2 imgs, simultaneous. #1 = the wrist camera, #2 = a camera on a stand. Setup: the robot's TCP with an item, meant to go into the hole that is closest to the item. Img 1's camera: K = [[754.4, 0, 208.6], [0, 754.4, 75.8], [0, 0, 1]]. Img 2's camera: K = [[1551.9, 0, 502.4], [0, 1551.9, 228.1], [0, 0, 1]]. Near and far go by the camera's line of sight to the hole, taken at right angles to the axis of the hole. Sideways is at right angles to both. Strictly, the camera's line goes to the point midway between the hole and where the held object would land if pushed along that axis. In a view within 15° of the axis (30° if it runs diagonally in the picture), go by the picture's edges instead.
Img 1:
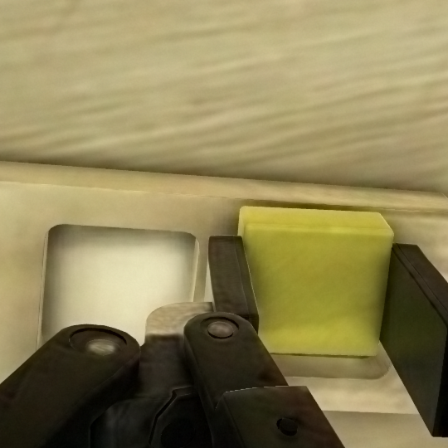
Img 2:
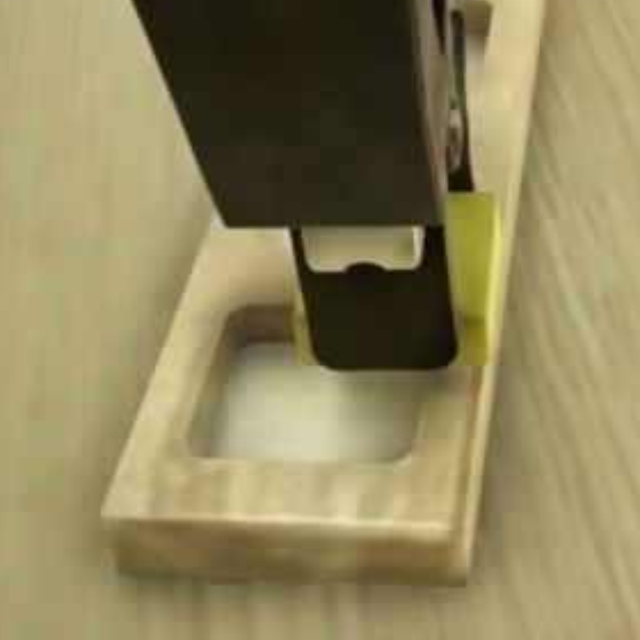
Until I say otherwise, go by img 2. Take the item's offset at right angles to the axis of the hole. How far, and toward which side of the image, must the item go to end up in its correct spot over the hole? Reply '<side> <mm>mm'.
left 16.3mm
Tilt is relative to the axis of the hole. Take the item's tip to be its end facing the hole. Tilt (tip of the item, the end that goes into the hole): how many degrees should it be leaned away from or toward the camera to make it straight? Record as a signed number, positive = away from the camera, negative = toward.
2°
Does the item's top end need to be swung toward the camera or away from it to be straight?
The top end needs to be swung toward the camera.
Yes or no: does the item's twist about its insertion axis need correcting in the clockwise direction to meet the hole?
Yes
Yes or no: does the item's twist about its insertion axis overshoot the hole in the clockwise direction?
No
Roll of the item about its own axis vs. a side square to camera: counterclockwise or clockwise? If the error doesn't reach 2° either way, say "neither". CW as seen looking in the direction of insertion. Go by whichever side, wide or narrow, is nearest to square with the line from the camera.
clockwise
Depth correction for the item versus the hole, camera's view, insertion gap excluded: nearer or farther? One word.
nearer
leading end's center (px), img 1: [303, 269]
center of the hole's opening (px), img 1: [329, 310]
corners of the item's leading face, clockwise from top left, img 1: [239, 204], [380, 210], [365, 330], [228, 326]
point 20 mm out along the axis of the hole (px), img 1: [352, 358]
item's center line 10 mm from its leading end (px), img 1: [312, 290]
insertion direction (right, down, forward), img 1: [-0.10, -0.21, 0.97]
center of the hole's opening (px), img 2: [315, 378]
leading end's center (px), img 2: [406, 302]
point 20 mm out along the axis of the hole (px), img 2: [298, 284]
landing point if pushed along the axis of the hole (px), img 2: [410, 338]
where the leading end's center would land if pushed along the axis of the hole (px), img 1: [296, 253]
